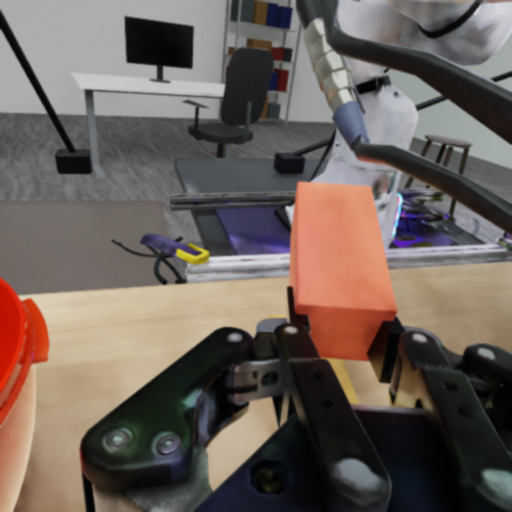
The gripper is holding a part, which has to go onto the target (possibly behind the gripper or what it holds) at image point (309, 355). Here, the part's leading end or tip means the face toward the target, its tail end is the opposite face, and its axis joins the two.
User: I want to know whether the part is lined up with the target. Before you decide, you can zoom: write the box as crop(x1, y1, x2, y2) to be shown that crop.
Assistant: crop(160, 170, 470, 480)
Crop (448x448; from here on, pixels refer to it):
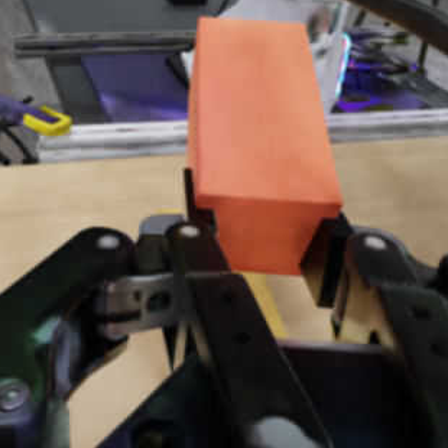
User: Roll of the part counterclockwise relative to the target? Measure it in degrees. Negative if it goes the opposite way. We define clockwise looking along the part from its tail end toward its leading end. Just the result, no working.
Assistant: -8.2
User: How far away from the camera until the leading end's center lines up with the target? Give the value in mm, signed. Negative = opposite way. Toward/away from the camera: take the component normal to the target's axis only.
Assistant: 0.4
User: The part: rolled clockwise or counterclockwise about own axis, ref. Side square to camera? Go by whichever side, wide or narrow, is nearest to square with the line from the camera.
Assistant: counterclockwise
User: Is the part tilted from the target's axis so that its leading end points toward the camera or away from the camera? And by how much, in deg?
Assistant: away, 17.0 deg
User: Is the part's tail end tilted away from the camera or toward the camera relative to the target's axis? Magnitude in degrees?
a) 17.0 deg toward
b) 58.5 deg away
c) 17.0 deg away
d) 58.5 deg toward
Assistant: a
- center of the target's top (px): x=216, y=268
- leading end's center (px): x=239, y=172
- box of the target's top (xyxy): [156, 206, 295, 350]
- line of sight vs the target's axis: 47.6 deg
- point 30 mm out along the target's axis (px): x=230, y=207
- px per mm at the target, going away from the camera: 1.8
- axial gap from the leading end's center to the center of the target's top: 45.2 mm
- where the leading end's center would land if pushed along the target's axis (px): x=216, y=269
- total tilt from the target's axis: 17.0 deg
